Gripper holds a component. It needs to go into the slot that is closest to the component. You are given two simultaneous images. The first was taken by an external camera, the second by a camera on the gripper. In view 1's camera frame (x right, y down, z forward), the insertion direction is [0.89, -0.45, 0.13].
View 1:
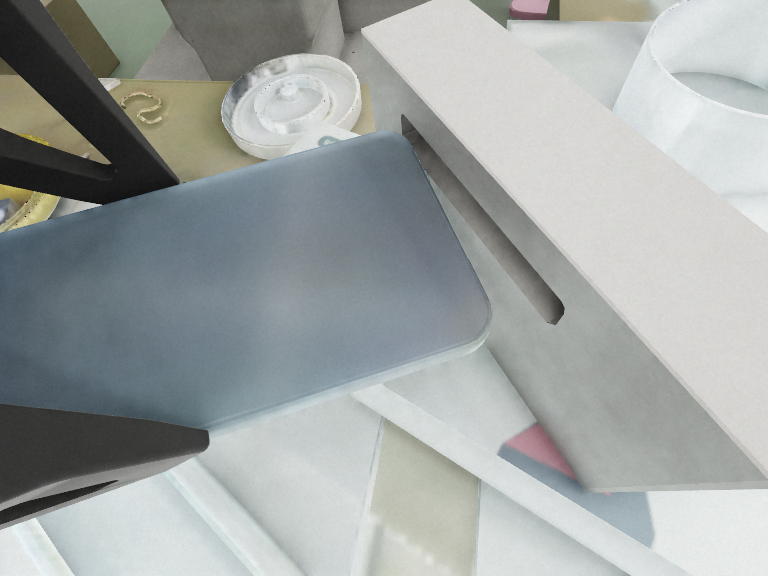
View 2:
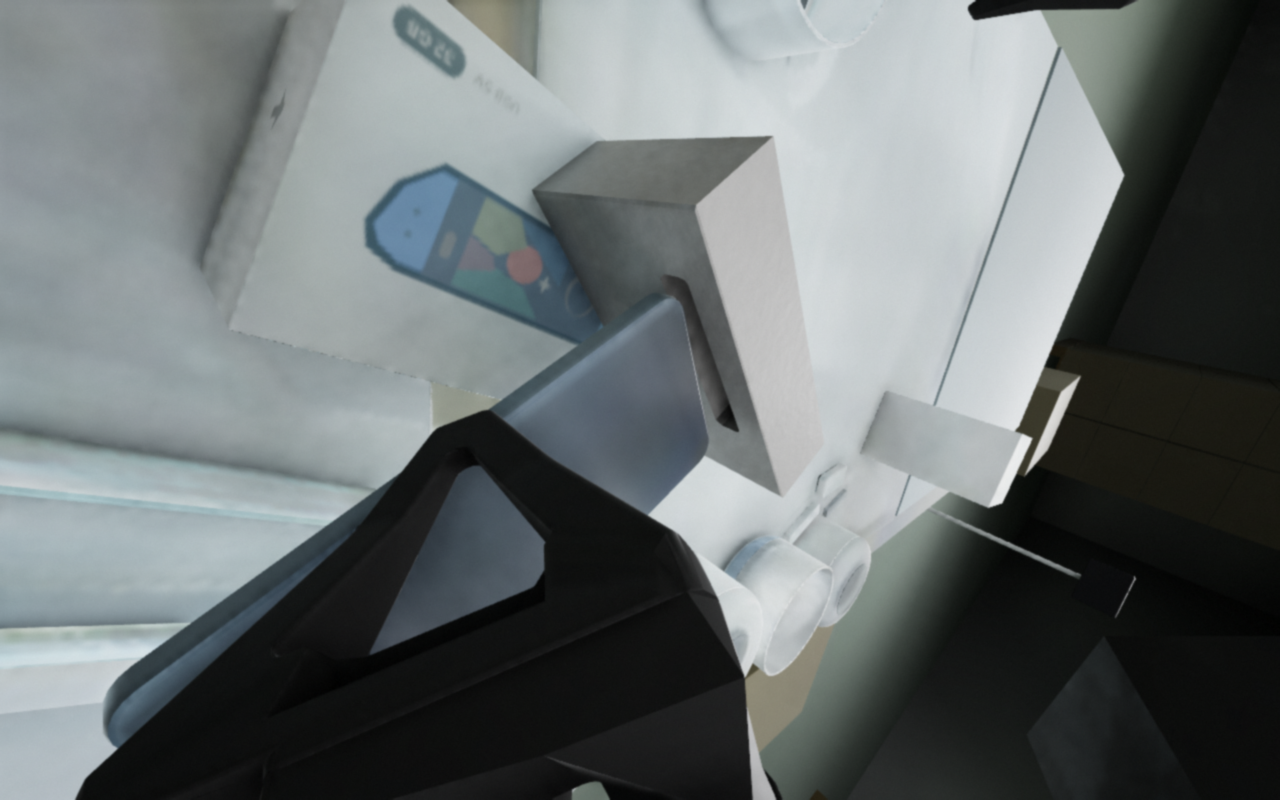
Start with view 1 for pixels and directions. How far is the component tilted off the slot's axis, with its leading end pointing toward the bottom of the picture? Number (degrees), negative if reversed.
+9
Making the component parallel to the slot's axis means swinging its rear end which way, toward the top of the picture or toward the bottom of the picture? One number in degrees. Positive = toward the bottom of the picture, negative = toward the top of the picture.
+9
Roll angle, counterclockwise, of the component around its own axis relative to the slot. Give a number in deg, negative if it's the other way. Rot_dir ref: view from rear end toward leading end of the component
-1
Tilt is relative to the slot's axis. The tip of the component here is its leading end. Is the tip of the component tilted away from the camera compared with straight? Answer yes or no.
no
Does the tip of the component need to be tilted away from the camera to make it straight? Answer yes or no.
yes
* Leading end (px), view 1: (445, 219)
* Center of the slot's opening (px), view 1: (467, 207)
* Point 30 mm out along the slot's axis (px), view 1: (367, 256)
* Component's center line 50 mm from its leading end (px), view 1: (261, 273)
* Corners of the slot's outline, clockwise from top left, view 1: (400, 110), (567, 308), (552, 329), (402, 142)
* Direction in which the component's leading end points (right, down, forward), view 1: [0.95, -0.29, 0.09]
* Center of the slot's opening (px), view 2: (704, 363)
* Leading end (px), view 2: (691, 375)
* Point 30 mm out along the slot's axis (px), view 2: (648, 422)
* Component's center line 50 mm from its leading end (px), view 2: (586, 467)
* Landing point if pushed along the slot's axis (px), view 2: (703, 362)
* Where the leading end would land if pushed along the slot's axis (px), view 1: (467, 208)
